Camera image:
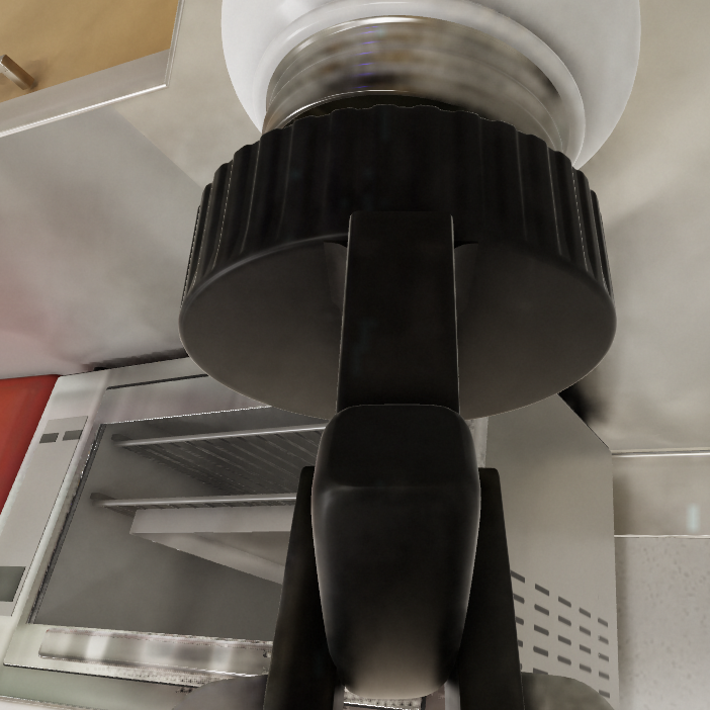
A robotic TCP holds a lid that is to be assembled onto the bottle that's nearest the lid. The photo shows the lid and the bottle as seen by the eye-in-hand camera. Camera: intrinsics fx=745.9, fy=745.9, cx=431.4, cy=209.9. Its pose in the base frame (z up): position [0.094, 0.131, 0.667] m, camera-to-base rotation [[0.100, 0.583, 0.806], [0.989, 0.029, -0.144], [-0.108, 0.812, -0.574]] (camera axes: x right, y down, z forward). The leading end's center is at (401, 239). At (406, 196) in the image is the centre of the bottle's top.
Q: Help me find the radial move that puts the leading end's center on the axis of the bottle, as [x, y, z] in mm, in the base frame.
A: [4.7, -1.4, 0.0]

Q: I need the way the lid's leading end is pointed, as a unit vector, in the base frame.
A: [-0.01, -0.12, -0.99]

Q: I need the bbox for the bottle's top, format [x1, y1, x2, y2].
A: [259, 88, 559, 273]

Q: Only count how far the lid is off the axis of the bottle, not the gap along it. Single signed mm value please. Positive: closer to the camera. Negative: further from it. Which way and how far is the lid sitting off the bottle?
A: 4.9

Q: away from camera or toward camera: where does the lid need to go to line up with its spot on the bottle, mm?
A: away from camera, 4.9 mm

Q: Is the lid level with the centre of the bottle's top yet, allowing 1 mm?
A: no

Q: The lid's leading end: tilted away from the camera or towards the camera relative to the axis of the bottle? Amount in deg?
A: 1.3° away

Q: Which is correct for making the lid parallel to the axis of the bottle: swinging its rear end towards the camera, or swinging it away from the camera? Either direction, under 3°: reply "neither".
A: neither

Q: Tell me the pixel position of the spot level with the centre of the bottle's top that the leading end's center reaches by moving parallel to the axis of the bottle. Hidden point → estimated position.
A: (410, 181)

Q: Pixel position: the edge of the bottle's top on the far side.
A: (394, 271)

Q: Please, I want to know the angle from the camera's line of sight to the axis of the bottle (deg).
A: 54.2

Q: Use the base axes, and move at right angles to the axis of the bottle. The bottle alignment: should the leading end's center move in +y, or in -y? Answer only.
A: -y

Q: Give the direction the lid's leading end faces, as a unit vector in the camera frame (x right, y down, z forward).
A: [-0.02, -0.81, 0.58]

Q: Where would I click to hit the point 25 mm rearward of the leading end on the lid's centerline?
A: (400, 373)

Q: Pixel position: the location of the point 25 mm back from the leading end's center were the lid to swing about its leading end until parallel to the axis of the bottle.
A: (380, 373)

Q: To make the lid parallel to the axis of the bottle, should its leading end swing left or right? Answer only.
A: right

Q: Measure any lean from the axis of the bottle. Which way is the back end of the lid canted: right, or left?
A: It's canted right.

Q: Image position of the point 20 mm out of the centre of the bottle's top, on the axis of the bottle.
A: (391, 287)

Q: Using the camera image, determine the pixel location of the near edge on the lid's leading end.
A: (422, 102)

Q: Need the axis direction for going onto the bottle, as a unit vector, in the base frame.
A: [0.00, 0.00, -1.00]

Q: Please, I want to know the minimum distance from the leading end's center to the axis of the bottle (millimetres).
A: 4.9
